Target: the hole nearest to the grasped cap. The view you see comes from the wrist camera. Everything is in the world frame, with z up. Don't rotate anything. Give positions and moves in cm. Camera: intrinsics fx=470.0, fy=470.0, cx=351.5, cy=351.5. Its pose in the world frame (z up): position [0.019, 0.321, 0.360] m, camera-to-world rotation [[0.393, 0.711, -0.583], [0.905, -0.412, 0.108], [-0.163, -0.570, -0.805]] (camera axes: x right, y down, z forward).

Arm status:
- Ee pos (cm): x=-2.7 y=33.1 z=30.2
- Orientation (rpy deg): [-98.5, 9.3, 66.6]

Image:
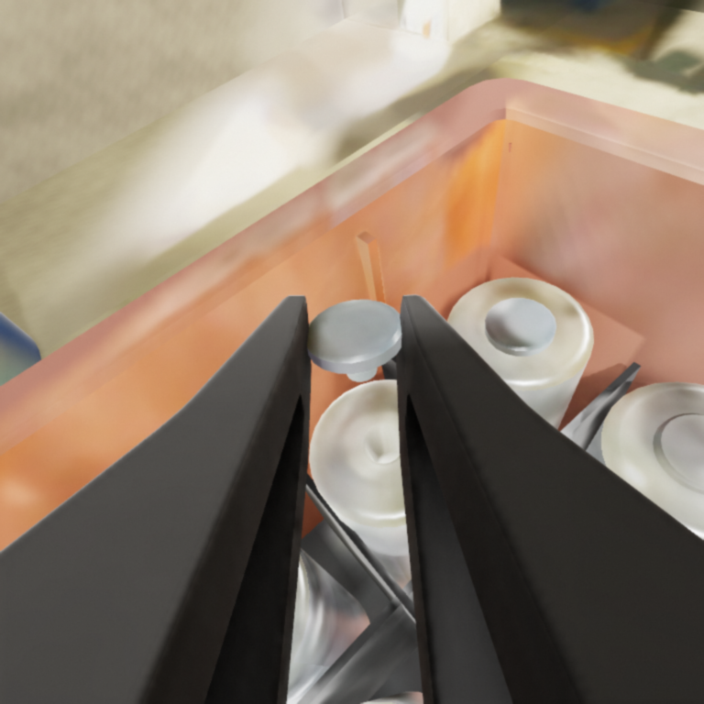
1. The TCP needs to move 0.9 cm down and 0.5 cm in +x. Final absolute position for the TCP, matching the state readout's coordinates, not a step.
x=-2.2 y=33.1 z=29.3
